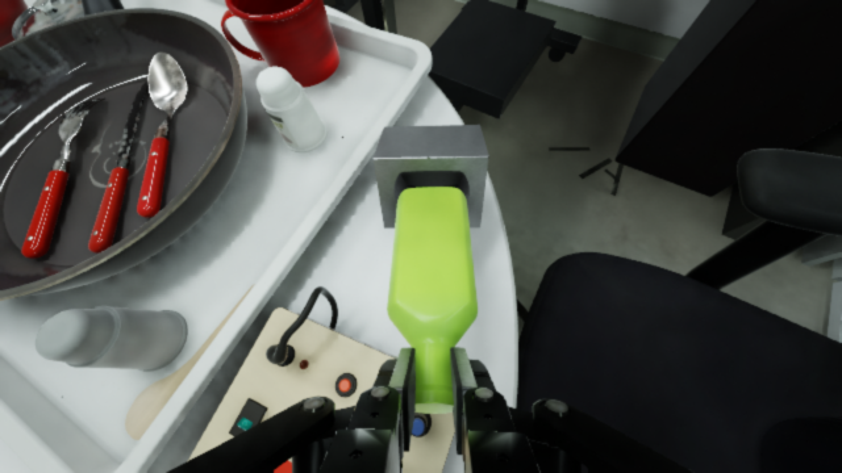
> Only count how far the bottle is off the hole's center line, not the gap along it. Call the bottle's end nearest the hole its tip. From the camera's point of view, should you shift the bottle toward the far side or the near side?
The near side
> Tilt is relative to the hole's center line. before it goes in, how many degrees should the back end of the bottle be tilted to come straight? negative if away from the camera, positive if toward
+8°
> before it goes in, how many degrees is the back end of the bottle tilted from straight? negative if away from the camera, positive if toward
-8°
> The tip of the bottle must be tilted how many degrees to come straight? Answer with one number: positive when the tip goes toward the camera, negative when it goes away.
-8°
